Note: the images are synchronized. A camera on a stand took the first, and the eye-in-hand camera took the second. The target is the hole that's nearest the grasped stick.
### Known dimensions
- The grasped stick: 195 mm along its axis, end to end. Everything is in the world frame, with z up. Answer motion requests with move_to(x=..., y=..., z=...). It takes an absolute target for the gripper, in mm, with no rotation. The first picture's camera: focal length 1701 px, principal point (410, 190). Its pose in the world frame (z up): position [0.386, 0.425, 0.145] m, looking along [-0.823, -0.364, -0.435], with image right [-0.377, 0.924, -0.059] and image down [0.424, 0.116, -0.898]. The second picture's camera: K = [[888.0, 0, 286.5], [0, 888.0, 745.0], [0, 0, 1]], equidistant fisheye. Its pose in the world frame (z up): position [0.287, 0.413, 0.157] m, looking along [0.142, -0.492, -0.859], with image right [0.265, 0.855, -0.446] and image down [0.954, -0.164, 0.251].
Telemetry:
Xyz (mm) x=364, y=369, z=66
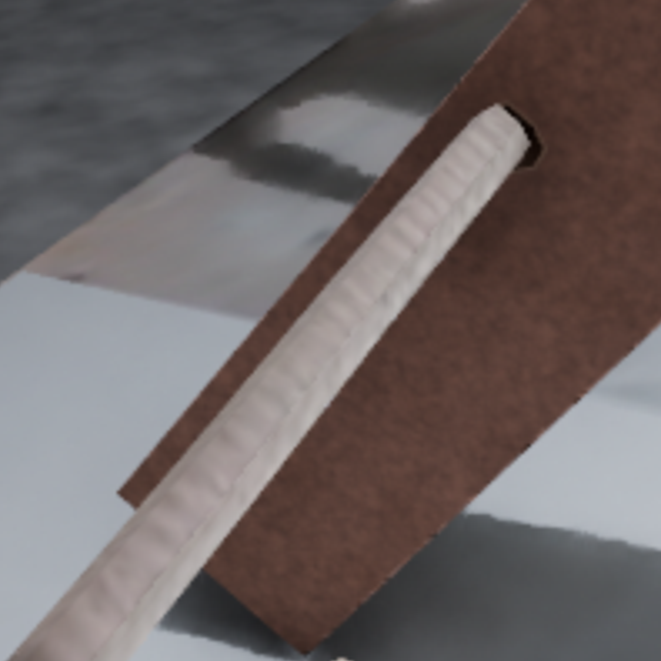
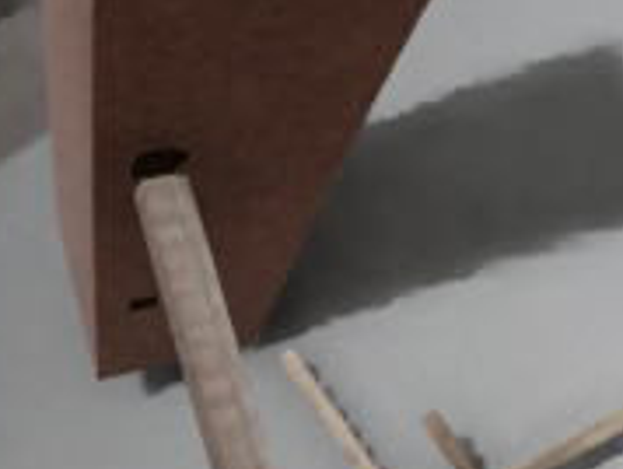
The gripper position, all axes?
x=364, y=369, z=66
